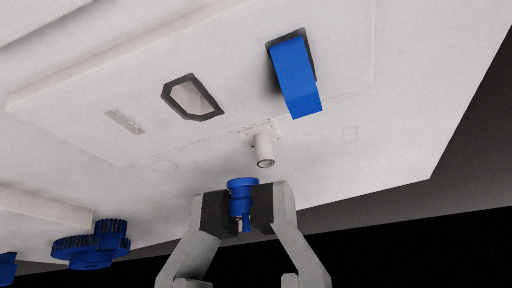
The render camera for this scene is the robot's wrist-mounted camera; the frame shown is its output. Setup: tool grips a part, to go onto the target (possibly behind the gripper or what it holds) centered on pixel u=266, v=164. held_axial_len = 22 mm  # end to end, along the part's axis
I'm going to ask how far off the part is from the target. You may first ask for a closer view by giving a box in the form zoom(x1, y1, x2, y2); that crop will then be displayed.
zoom(170, 140, 280, 250)
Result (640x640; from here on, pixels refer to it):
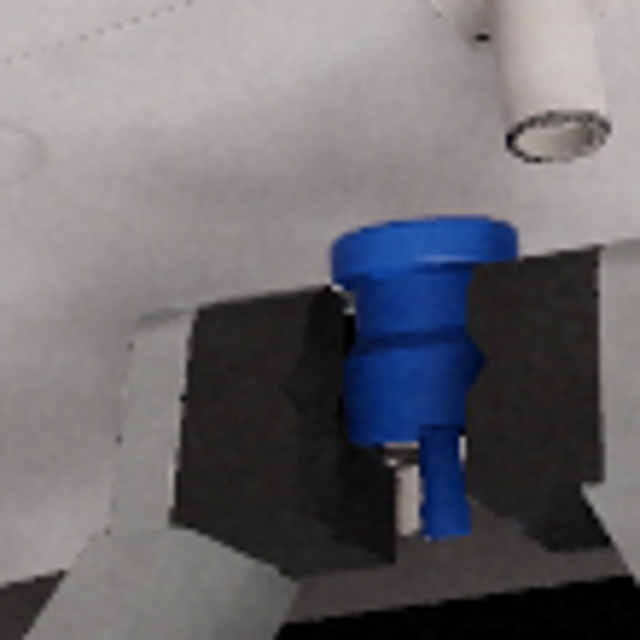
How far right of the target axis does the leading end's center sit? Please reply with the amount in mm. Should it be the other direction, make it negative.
-11.5
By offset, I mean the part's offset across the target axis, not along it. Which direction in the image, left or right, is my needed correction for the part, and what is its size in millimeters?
Right, 11.5 mm
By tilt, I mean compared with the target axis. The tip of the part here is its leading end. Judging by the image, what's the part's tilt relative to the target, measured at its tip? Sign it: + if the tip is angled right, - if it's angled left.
3°
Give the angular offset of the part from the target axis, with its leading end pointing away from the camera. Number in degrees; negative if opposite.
-14
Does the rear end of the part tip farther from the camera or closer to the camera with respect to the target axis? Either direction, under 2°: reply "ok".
Farther
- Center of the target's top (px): (558, 140)
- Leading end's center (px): (423, 234)
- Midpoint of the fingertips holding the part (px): (433, 282)
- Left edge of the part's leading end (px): (328, 243)
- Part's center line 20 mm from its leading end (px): (444, 506)
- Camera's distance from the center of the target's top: 12.7 cm
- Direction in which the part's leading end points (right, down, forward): [-0.09, -0.95, 0.30]
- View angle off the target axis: 64°
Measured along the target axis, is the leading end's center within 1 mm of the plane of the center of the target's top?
No
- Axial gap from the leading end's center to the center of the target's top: 6.5 mm
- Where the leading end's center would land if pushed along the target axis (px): (414, 158)
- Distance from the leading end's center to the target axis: 11.5 mm
